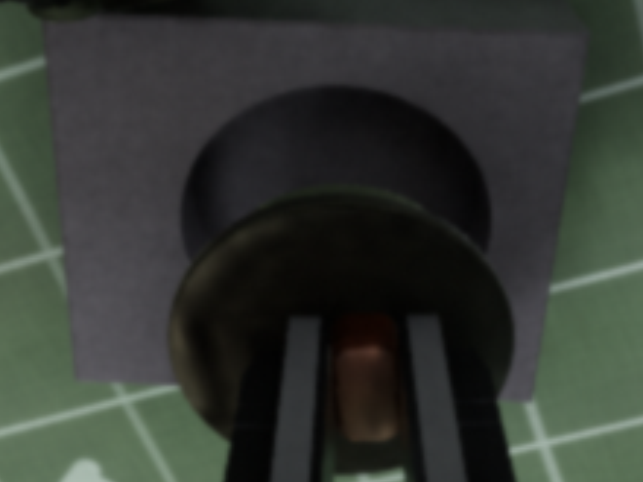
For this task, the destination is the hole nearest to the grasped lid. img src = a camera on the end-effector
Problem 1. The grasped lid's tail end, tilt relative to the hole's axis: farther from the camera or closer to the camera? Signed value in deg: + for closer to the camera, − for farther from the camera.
-1.3
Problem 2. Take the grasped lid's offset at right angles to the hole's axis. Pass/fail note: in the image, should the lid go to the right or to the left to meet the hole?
To the left
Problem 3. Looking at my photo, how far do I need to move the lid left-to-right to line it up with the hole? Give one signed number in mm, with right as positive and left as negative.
-1.1 mm
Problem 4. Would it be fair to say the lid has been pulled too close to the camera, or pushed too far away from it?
pushed
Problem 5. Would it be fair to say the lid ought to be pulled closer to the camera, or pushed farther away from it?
pulled
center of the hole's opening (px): (335, 226)
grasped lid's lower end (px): (339, 296)
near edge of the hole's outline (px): (336, 85)
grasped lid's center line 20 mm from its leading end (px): (340, 377)
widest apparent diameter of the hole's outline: 310 px
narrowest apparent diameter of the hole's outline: 264 px
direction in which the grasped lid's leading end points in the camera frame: [0.02, -0.38, 0.92]
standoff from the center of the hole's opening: 11.0 mm
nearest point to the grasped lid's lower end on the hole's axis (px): (334, 261)
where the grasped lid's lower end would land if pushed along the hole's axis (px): (340, 260)
